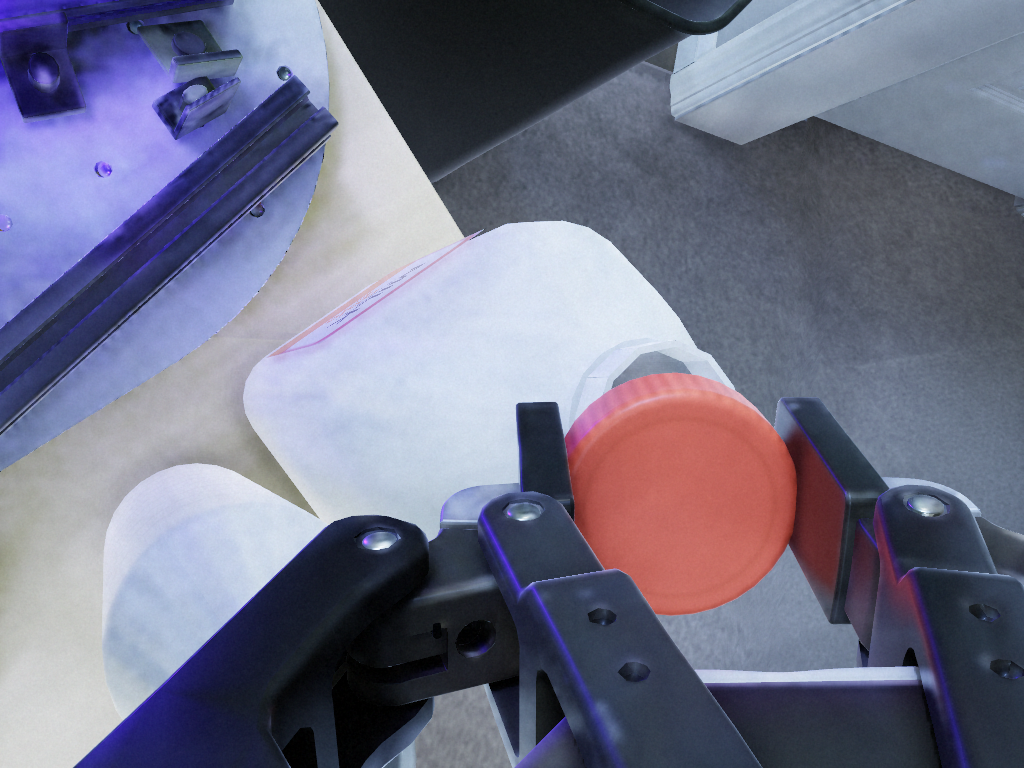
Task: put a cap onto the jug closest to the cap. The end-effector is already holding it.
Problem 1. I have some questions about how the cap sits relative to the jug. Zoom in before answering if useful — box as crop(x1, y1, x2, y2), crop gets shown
crop(220, 188, 800, 768)
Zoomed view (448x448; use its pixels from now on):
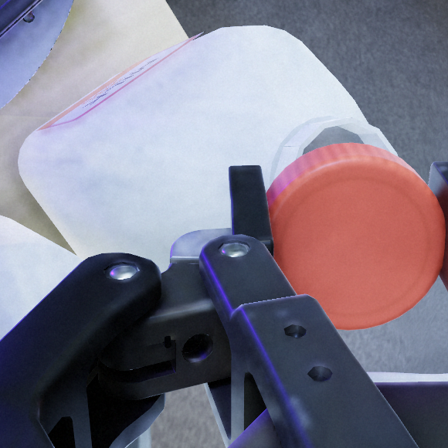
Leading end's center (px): (344, 225)
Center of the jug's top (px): (348, 182)
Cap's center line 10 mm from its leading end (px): (352, 242)
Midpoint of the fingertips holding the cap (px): (342, 200)
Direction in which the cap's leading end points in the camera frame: [-0.01, -0.27, 0.96]
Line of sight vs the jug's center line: 33°
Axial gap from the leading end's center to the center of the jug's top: 21 mm
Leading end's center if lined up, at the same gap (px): (397, 184)

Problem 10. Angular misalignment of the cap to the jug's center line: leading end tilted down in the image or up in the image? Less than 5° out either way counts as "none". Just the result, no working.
Up

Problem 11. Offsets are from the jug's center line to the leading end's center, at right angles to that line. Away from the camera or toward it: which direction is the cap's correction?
Away from the camera.

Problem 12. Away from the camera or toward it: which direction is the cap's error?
Toward the camera.

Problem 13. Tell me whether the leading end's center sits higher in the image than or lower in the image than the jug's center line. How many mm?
Lower, 11 mm

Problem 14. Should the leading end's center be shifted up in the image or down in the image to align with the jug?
Up

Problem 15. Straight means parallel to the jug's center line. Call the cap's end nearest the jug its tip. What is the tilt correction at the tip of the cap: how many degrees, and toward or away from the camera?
21° toward the camera

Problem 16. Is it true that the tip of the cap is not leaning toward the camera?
Yes
